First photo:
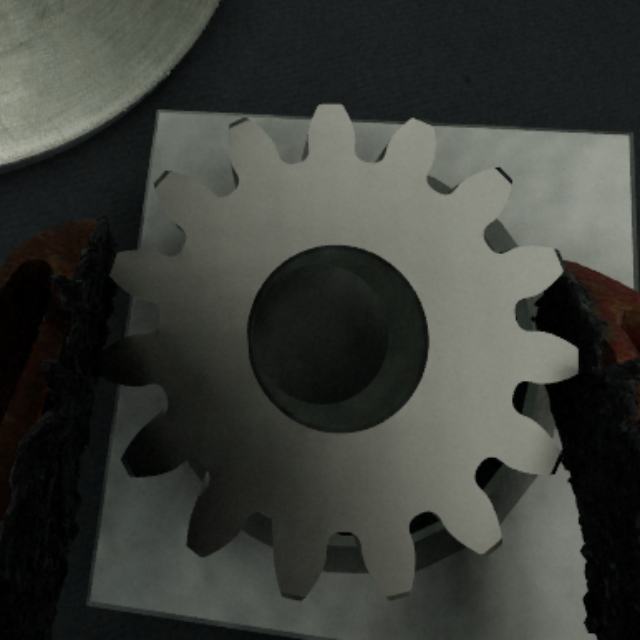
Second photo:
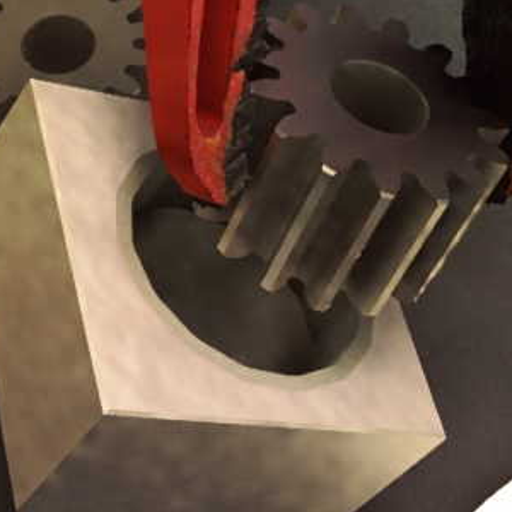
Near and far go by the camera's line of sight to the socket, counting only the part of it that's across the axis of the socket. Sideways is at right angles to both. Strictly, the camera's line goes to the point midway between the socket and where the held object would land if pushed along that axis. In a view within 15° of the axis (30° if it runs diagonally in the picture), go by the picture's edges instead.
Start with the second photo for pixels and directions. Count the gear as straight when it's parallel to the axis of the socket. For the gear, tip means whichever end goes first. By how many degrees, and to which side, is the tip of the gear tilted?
11° to the right
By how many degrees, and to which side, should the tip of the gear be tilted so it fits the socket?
11° to the left
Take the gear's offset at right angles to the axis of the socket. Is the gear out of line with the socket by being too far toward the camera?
No
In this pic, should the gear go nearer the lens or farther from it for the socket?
Nearer
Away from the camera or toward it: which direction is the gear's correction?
Toward the camera.
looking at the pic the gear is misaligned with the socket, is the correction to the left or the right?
to the left
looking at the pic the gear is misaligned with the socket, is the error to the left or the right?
to the right
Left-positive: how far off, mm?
-2.7 mm
